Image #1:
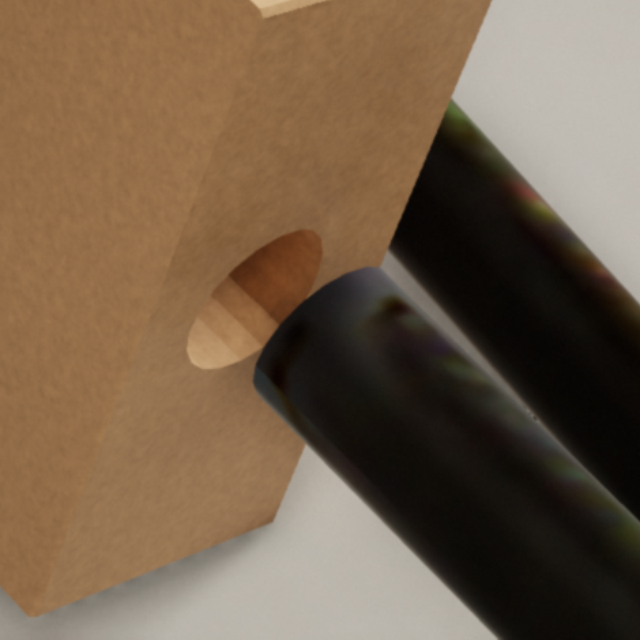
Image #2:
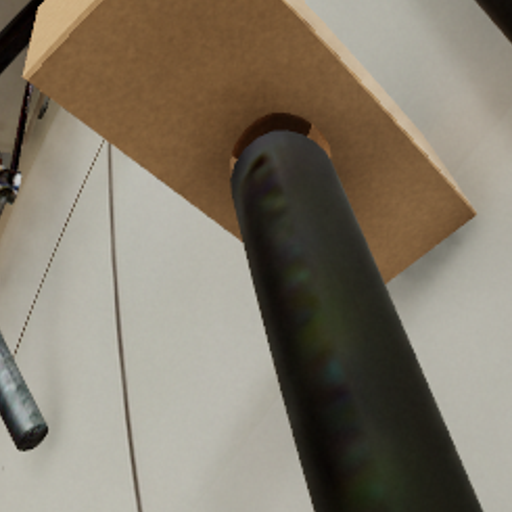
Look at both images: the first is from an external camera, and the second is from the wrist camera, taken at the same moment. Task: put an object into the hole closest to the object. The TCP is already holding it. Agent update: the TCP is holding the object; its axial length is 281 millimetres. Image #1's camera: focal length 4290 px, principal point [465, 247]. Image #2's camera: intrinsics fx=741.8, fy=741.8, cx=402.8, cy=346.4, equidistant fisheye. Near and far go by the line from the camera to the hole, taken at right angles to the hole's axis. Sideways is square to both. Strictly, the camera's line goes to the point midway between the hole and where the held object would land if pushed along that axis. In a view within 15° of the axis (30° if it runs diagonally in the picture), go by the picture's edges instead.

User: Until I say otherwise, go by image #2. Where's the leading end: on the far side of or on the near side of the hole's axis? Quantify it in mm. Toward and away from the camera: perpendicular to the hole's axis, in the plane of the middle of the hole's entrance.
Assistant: 2.8 mm to the near side

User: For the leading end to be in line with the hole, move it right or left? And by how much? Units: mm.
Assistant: 0.9 mm right

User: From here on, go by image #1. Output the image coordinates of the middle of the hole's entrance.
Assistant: [257, 299]

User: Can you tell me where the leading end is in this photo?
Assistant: [321, 332]

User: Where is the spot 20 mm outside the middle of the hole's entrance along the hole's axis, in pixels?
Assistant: [376, 417]

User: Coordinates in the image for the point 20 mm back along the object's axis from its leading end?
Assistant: [441, 452]

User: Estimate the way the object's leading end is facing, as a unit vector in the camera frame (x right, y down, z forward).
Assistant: [-0.64, -0.62, 0.45]

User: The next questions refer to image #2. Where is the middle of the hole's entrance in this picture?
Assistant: [278, 159]

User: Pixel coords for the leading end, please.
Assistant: [280, 176]

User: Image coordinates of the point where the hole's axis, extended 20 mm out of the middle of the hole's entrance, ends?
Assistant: [304, 224]

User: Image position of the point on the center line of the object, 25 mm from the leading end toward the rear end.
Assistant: [312, 272]

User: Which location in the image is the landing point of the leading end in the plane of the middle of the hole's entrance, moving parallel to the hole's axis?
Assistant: [269, 149]

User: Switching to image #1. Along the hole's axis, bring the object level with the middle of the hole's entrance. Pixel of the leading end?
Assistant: [266, 278]

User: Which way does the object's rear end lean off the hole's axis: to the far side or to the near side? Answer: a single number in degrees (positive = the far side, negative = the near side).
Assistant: -1

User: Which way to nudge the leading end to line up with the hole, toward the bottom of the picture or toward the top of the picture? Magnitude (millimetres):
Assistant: 2.3 mm down

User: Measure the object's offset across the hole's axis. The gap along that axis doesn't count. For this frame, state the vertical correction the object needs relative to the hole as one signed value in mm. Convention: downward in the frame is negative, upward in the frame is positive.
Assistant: -2.3 mm
